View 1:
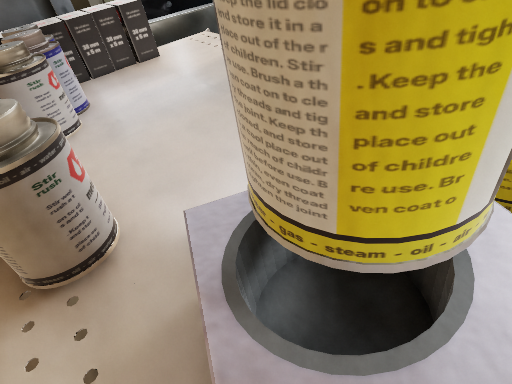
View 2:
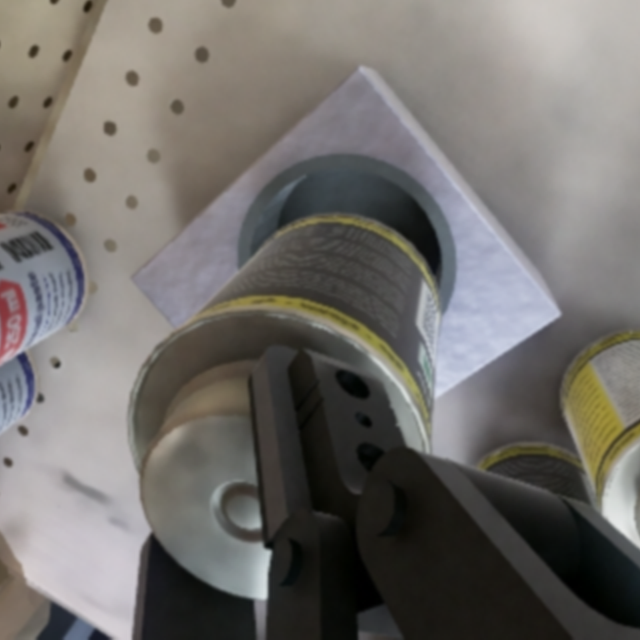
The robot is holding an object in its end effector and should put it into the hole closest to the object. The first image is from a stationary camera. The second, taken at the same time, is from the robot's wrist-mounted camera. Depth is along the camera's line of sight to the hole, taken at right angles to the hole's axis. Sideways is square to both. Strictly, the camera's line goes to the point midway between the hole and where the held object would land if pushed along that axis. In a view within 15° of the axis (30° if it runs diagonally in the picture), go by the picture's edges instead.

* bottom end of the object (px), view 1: [359, 179]
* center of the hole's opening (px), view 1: [336, 251]
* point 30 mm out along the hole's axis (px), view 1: [333, 183]
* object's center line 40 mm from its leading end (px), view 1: [371, 35]
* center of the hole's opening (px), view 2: [343, 266]
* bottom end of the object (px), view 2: [339, 310]
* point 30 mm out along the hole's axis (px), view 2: [328, 290]
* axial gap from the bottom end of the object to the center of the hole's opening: 29.9 mm
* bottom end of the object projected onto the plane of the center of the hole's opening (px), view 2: [352, 284]
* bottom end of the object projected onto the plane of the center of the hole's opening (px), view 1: [358, 248]

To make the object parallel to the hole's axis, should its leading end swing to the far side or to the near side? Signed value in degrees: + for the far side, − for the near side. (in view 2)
3

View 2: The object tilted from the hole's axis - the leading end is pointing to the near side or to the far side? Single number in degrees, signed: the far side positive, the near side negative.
-3

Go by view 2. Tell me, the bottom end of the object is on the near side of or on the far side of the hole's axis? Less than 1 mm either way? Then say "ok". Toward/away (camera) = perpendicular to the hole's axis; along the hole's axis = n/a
far side

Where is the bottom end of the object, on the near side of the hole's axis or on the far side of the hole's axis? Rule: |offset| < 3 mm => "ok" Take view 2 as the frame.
far side
